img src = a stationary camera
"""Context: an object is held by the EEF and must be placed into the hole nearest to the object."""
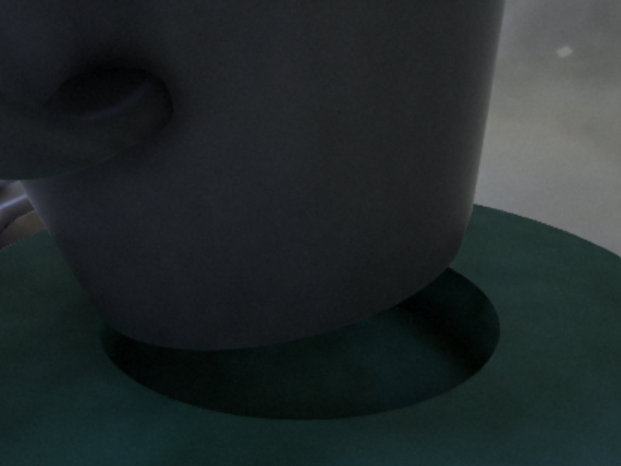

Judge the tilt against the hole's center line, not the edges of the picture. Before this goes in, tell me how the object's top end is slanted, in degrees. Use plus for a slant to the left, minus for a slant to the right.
+11°
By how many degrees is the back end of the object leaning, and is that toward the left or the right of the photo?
11°, toward the left.
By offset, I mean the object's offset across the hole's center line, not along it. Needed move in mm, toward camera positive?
1.9 mm
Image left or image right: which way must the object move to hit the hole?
Image right
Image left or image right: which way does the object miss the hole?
Image left
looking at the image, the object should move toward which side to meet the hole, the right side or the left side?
the right side
